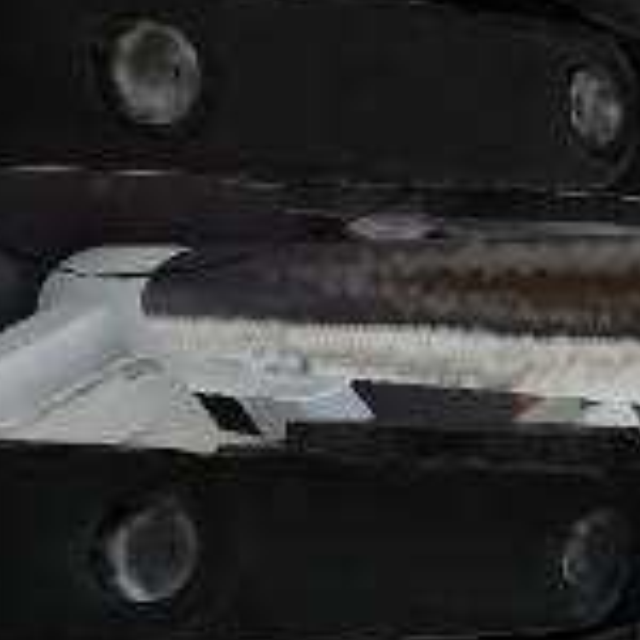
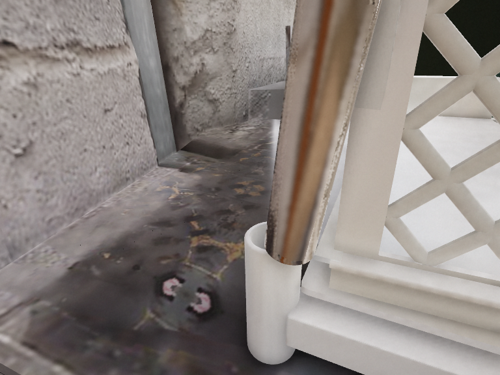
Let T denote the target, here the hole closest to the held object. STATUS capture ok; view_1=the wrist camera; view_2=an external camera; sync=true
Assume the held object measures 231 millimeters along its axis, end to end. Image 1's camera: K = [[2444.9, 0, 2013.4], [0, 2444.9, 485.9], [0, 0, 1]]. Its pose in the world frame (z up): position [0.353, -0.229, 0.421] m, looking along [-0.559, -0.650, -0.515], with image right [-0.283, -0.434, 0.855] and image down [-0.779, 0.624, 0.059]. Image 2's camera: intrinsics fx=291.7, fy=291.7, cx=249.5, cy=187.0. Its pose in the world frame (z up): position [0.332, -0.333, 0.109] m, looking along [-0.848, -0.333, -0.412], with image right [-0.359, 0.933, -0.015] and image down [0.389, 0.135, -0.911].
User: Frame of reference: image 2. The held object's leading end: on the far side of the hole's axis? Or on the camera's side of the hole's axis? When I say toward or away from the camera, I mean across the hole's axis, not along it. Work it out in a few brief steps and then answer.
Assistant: Image 2: leading end at [289, 246], hole at [273, 235]
Image 1: leading end at [215, 306], hole at [297, 325]
Let g be the gap along the axis, d the offset away from image 2's camera, and s the offset to the right in image 2
s ≈ 5.2 mm
In image 2 it looks -2.9 mm out along the axis: 0.83 g + 0.55 d - 0.02 s = -2.9
In image 1 it looks -1.9 mm across the axis (down is positive): 0.6 d + 0.8 s = -1.9
Solving: g = 3.3 mm, d = -10.1 mm
So: camera's side
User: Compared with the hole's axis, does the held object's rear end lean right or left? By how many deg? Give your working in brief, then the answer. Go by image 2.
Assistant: Leading end at [289, 246]
50 mm back along its center line: [323, 75]
If it were straight, that would be at [298, 70]
The difference has a component of 23.0 px right
At about 4.51 px/mm, that's 23.0 / 4.51 = 5.1 mm
Its rear end leans asin(5.1 / 50) = 6° that way, so its leading end points left
So: right, 6°
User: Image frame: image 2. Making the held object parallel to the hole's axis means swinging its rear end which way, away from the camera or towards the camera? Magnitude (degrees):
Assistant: away, 8°
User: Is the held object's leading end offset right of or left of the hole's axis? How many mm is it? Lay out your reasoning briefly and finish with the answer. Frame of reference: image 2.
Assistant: Leading end at [289, 246], hole at [273, 235]
Gap along the axis ≈ 3.2 mm
Pushed straight in, it lands at [289, 254]
Its miss has a component of 15.8 px right
Scale that way ≈ 3.07 px/mm
Offset = 15.8 / 3.07 = 5.1 mm
So: right, 5.1 mm
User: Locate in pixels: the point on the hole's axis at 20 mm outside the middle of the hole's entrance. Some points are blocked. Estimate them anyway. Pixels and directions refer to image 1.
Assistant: [373, 328]
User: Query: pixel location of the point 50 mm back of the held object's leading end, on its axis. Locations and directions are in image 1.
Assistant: [331, 309]
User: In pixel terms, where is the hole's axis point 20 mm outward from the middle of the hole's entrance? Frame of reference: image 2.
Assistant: [275, 182]
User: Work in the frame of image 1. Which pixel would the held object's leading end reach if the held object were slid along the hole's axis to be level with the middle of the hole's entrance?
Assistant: [203, 306]
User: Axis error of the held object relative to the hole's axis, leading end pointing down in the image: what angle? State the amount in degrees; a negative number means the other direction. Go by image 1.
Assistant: 0
